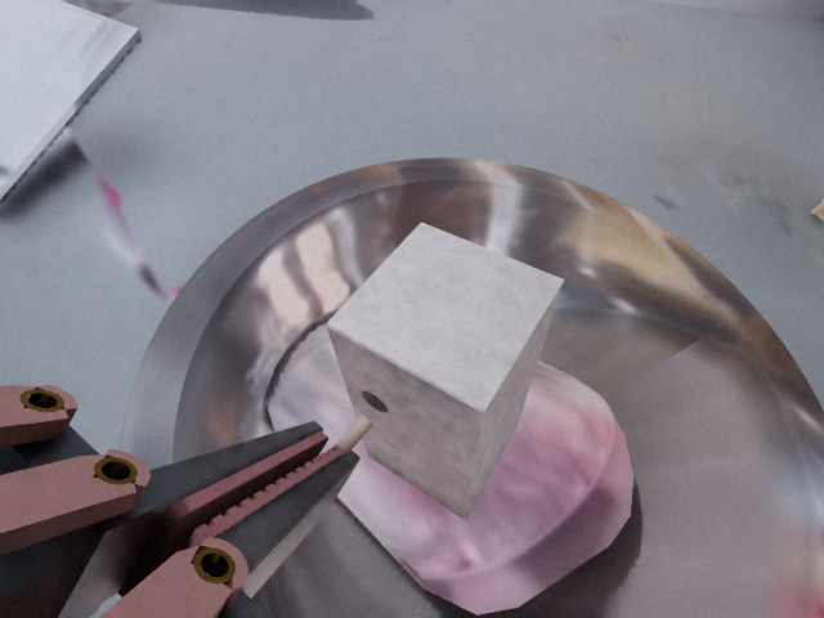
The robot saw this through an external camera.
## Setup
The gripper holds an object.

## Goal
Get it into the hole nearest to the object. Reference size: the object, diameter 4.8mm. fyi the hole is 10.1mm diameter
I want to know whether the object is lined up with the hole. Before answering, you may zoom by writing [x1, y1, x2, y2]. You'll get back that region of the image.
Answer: [300, 320, 430, 450]
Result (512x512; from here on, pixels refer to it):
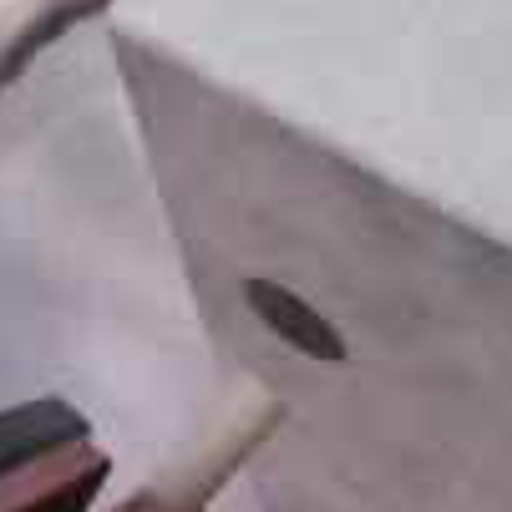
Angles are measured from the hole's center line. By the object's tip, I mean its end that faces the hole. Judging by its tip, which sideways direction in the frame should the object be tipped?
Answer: Left
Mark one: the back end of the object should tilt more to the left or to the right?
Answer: right
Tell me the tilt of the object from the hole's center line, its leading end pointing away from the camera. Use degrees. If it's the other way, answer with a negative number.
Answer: -13
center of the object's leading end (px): (266, 390)
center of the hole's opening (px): (293, 320)
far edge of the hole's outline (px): (281, 336)
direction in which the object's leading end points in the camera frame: [0.65, -0.70, 0.28]
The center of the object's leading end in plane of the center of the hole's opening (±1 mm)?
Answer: no
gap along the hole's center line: 5 mm
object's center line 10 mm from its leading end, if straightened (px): (186, 495)
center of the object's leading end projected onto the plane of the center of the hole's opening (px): (306, 337)
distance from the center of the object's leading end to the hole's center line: 2 mm
